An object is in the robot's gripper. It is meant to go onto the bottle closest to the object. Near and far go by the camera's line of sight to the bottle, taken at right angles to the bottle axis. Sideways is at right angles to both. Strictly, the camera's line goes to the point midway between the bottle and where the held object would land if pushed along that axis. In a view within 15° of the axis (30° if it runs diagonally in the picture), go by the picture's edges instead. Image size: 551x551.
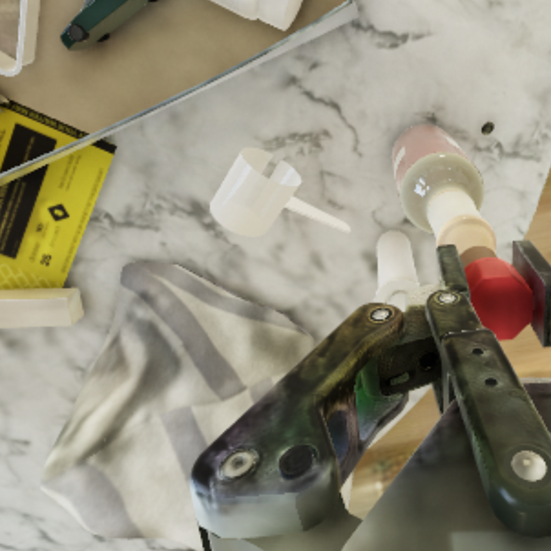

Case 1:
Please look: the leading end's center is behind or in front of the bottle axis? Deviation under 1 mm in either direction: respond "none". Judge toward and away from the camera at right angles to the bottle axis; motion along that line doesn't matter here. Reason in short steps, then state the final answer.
Leading end at [488, 288], bottle at [477, 265]
Gap along the axis ≈ 19.1 mm
Pushed straight on, it lands at [475, 262]
Its miss has a component of 3.5 px toward the viewer
Scale that way ≈ 2.19 px/mm
Offset = 3.5 / 2.19 = 1.6 mm
Final answer: in front
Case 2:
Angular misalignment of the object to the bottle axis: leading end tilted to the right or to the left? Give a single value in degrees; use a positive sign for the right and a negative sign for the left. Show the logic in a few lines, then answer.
Leading end at [488, 288]
10 mm back along its center line: [495, 302]
If it were straight, that would be at [496, 304]
The difference has a component of 0.4 px to the left
At about 2.99 px/mm, that's 0.4 / 2.99 = 0.1 mm
Its back end leans asin(0.1 / 10) = 1° that way, so its leading end points to the right
Final answer: +1
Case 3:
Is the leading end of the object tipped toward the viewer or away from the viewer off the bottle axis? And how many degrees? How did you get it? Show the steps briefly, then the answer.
Leading end at [488, 288]
10 mm back along its center line: [495, 302]
If it were straight, that would be at [496, 304]
The difference has a component of 2.3 px toward the viewer
At about 2.52 px/mm, that's 2.3 / 2.52 = 0.9 mm
Its back end leans asin(0.9 / 10) = 5° that way, so its leading end points away from the viewer
Final answer: away, 5°
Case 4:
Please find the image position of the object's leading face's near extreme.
[474, 260]
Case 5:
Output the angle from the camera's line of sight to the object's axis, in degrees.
30°
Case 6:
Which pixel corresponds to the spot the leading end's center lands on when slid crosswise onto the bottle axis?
[489, 291]
